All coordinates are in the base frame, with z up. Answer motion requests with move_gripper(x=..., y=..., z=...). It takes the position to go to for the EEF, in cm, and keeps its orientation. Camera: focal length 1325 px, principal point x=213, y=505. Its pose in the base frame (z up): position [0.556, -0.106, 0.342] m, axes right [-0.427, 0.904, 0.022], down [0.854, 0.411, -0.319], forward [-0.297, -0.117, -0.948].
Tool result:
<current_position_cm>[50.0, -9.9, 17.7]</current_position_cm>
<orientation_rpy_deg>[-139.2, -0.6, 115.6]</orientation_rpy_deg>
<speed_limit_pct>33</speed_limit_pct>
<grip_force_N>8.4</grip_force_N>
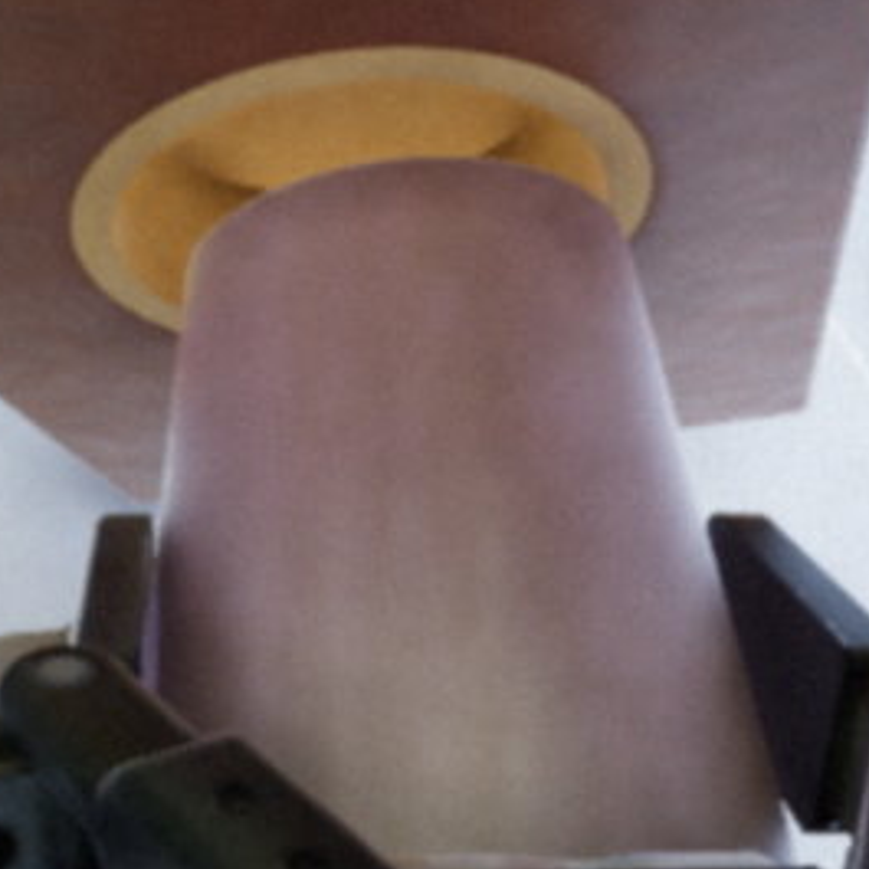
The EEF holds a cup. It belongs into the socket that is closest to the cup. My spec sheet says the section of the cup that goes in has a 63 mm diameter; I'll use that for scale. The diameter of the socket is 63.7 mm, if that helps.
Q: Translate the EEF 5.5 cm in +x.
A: move_gripper(x=55.5, y=-9.9, z=17.7)
